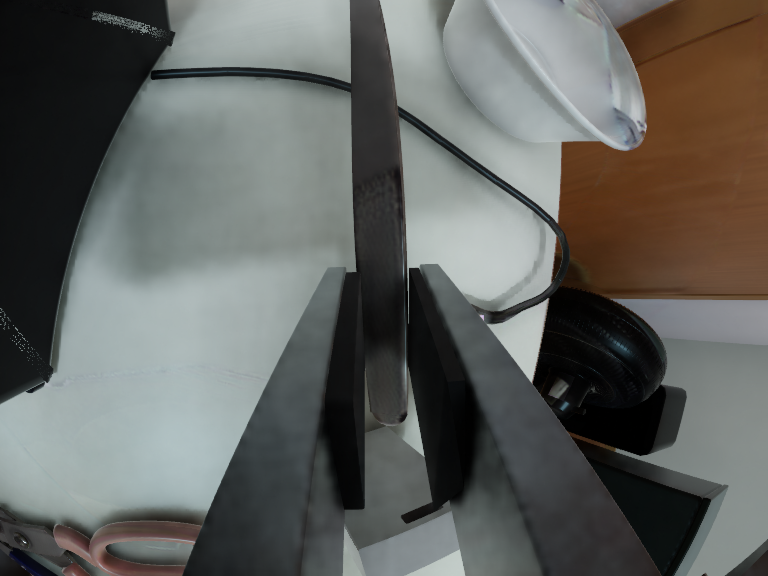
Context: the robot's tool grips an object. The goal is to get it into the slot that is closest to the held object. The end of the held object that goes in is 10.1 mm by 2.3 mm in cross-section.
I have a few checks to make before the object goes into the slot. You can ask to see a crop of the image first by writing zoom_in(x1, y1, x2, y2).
zoom_in(250, 276, 550, 576)
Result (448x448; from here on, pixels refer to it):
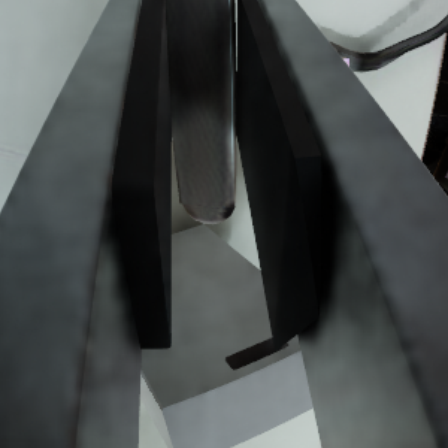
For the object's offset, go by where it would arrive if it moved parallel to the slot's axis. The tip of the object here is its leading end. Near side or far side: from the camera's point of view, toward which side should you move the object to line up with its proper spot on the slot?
Near side
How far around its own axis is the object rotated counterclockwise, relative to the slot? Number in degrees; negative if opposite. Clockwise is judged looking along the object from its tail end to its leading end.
-37
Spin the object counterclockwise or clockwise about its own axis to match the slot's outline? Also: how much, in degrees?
Counterclockwise, 37°
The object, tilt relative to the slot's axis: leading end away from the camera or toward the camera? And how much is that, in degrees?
Away, 9°
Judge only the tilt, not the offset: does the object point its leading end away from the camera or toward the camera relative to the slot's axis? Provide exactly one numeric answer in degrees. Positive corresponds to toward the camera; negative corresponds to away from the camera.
-9
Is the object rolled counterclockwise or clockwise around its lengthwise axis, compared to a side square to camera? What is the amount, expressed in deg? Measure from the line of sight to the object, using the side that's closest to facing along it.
Clockwise, 13°
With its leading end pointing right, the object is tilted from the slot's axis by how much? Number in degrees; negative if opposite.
-4
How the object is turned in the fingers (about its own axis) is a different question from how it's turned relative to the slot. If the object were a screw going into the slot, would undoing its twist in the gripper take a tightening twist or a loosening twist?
It would take a loosening twist of 14 degrees.
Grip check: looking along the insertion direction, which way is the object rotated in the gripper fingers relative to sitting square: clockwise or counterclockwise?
Clockwise
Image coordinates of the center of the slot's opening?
(256, 352)
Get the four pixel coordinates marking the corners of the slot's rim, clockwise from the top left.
(222, 358), (278, 334), (290, 345), (233, 370)
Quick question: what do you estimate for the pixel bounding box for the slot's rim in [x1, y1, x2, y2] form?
[222, 334, 290, 370]
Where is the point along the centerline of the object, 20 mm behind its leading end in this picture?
(202, 120)
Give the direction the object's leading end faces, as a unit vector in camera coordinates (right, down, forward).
[0.06, 0.98, 0.20]
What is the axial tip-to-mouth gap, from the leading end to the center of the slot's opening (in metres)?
0.0287 m
